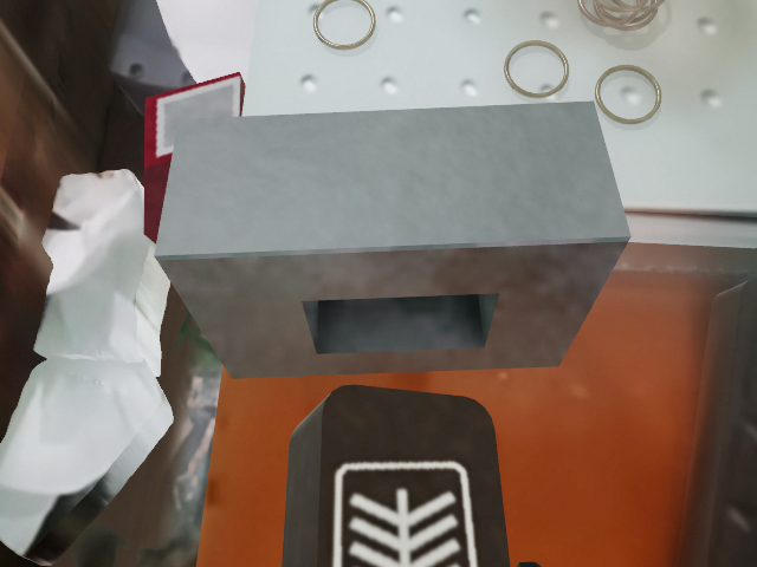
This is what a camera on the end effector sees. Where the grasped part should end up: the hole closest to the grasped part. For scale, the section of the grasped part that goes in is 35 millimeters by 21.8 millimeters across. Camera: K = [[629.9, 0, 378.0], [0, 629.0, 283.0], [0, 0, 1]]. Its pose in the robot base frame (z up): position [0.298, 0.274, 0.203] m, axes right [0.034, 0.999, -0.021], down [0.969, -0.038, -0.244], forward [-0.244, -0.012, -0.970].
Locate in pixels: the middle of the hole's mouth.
(400, 326)
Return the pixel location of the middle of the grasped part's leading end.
(388, 407)
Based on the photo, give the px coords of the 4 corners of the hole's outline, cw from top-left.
(301, 301), (499, 293), (484, 347), (316, 354)
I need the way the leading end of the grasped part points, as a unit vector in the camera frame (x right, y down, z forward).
[-0.03, -0.88, 0.48]
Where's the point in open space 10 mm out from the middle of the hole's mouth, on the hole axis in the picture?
(402, 369)
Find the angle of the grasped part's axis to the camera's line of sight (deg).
72
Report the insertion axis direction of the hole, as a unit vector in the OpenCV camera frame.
[-0.03, -0.86, 0.50]
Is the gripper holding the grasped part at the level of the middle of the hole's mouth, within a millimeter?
No
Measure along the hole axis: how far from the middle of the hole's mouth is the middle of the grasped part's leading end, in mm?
18 mm
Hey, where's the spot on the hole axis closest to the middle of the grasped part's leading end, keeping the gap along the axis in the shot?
(404, 407)
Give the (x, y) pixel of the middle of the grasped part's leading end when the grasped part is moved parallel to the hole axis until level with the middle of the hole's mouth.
(385, 326)
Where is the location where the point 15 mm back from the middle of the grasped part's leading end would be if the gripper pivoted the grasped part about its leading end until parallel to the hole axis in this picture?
(391, 483)
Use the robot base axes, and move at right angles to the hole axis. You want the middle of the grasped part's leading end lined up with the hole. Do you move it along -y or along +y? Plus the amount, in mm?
3 mm +y
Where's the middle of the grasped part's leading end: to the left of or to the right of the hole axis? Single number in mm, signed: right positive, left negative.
-3
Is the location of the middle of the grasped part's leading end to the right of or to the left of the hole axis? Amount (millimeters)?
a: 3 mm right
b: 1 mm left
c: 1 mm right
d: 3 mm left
d
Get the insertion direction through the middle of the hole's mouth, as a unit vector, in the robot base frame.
[-0.96, 0.00, -0.28]
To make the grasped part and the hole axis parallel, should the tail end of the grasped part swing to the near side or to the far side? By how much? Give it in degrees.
1° to the near side
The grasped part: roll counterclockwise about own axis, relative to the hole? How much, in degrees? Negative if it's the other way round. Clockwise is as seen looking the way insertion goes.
-24
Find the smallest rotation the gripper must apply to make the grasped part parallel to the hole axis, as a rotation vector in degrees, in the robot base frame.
[0, -1, 0]
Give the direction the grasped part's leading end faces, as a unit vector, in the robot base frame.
[-0.97, 0.00, -0.25]
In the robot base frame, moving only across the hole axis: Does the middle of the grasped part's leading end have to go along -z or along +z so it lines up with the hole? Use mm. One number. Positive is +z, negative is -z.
0
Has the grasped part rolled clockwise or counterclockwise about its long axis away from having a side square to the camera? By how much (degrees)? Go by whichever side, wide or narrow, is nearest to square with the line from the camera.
24° clockwise
